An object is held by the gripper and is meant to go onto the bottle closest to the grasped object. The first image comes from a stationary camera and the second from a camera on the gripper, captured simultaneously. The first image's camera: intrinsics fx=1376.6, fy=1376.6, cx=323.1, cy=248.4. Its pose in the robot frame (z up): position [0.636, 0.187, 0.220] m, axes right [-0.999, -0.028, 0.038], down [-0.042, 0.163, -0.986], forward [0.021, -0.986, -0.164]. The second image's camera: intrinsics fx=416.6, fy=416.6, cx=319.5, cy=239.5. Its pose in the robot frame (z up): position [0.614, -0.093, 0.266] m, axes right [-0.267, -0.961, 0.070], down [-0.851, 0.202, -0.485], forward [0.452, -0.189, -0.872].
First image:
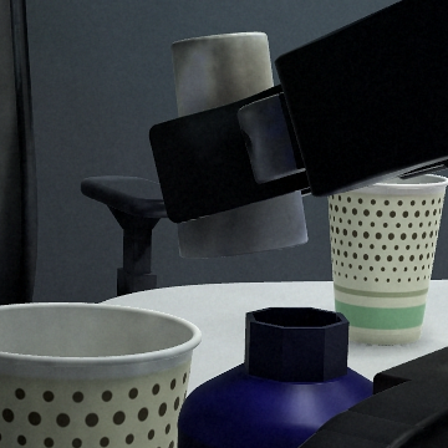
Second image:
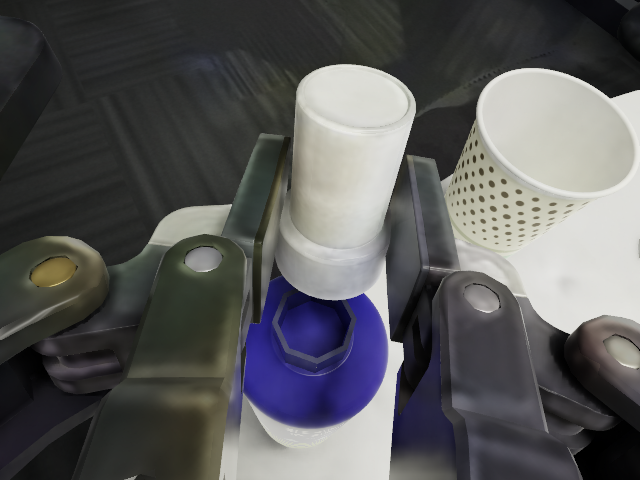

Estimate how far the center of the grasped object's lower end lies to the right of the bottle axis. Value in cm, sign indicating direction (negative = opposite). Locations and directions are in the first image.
-1.22

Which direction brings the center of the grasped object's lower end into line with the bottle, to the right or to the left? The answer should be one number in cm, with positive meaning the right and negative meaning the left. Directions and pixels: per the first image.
1.22

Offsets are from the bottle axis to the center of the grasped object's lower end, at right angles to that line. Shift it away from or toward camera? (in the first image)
Toward

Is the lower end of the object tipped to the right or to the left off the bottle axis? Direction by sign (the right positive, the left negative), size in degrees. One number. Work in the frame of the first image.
9

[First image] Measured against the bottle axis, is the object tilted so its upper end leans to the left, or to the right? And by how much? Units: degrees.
Left, 9°

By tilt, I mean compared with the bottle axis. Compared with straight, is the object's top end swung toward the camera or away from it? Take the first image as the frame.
The top end is swung away from the camera.

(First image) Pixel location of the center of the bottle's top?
(297, 317)

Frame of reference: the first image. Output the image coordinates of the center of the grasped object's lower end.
(244, 249)

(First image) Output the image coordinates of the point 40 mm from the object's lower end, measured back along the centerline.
(222, 70)

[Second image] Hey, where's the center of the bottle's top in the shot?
(314, 320)

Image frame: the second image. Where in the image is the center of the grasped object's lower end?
(329, 253)

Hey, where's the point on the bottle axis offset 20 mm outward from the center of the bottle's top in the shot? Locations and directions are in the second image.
(319, 293)

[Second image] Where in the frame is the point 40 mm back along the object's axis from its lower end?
(352, 127)

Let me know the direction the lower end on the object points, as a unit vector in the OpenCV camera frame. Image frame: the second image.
[-0.09, 0.62, 0.78]

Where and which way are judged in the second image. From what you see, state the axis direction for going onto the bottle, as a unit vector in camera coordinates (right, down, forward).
[-0.07, 0.49, 0.87]

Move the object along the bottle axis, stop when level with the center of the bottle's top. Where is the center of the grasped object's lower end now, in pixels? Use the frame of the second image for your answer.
(325, 274)

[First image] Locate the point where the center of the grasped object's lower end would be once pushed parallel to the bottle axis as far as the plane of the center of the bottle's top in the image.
(242, 308)

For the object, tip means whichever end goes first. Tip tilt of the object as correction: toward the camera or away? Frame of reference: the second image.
As correction, the tip should be tilted 10° away from the camera.

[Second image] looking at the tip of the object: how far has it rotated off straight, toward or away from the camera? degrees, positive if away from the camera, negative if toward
-10°
